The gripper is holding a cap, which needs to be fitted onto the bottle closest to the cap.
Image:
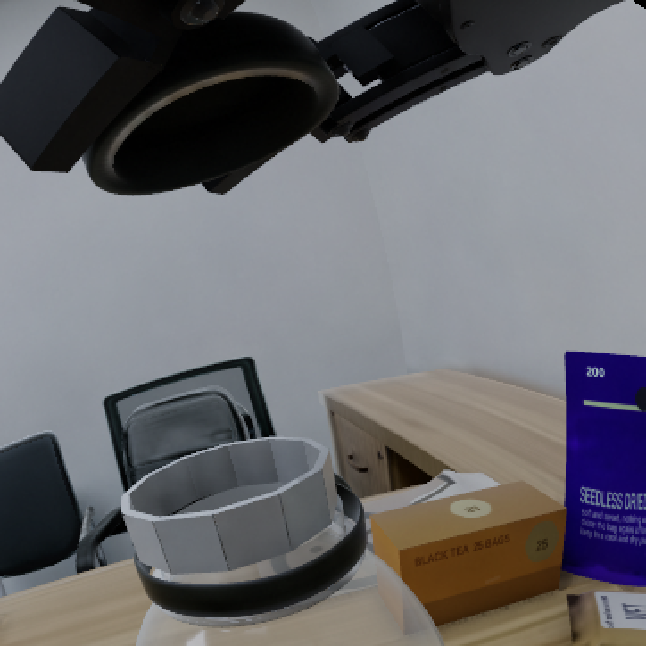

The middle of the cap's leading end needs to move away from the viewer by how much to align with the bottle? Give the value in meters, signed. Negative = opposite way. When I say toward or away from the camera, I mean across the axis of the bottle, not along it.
-0.0044

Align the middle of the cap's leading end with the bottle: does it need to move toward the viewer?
yes

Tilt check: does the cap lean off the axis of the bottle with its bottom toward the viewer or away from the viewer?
toward

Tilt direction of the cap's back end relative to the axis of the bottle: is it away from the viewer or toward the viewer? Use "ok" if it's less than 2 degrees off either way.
away

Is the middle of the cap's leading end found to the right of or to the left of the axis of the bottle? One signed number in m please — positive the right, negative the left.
0.0127

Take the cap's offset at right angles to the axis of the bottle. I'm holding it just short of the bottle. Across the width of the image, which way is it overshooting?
To the right.

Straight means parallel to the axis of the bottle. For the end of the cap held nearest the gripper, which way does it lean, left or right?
left

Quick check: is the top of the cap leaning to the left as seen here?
Yes.

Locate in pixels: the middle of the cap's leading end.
(217, 135)

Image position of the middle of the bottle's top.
(222, 471)

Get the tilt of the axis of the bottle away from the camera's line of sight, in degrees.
73

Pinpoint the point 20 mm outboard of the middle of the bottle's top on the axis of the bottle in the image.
(190, 353)

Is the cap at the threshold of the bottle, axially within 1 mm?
no

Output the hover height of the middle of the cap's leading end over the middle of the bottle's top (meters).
0.0558

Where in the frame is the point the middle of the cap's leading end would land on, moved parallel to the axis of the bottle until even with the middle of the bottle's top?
(294, 446)

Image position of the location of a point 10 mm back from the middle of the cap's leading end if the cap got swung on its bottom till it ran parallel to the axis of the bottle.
(202, 87)

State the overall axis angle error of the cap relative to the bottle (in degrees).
10
